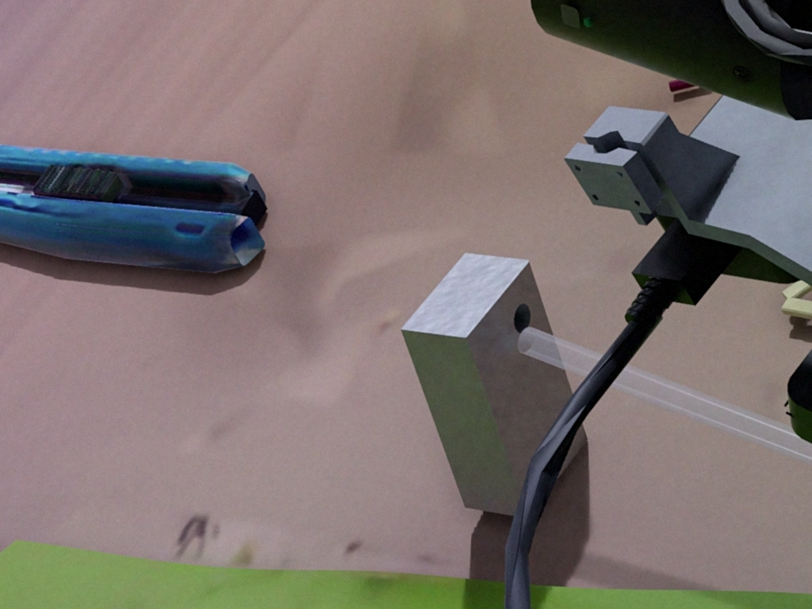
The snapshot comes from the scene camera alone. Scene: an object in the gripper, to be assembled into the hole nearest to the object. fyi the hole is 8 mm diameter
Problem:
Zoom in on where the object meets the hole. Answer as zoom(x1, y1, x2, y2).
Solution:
zoom(470, 270, 590, 390)
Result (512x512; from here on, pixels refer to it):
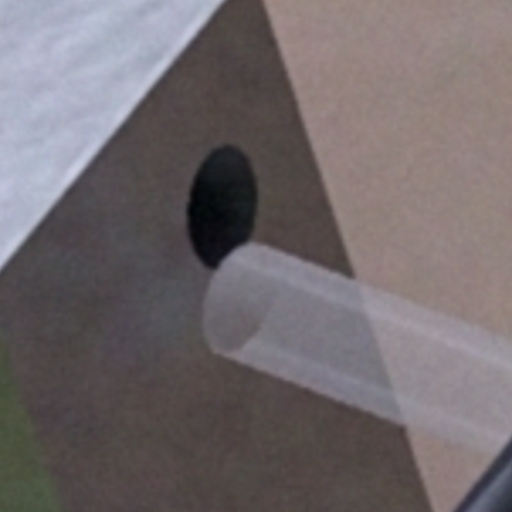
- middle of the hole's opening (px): (222,207)
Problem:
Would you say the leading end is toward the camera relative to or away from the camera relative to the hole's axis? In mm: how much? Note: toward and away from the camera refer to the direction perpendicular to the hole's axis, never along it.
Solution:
toward, 2.0 mm
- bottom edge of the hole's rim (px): (214,270)
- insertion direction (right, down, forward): [-0.81, -0.10, 0.58]
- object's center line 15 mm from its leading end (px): (426,370)
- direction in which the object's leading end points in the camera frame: [-0.75, -0.29, 0.59]
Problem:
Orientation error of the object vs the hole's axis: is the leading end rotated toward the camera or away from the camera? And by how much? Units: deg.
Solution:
away, 1.5°
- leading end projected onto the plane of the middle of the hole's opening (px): (193,293)
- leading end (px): (239,298)
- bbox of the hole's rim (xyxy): [186, 144, 258, 270]
